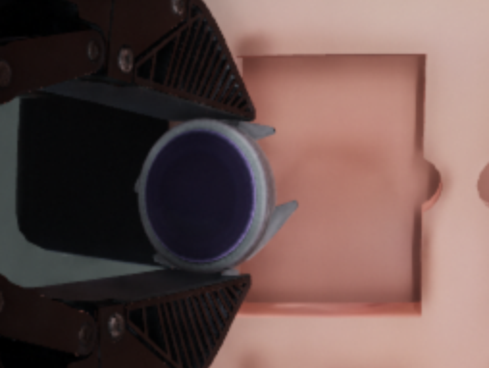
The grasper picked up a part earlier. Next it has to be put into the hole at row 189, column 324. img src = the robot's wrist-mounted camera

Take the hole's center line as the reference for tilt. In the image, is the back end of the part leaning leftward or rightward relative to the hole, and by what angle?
Leftward, 14°

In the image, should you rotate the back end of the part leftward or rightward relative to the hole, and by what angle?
Rightward, 14°

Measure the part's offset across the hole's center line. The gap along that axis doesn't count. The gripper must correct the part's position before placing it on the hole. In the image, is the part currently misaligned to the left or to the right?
To the left

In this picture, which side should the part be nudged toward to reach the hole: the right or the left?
It should be nudged toward the right.

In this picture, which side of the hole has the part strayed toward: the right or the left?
It has strayed toward the left.

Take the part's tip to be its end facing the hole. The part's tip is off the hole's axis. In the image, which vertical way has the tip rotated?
Down

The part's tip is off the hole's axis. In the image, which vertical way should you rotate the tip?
Up

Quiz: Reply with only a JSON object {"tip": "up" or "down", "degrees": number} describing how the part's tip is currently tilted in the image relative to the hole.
{"tip": "down", "degrees": 10}
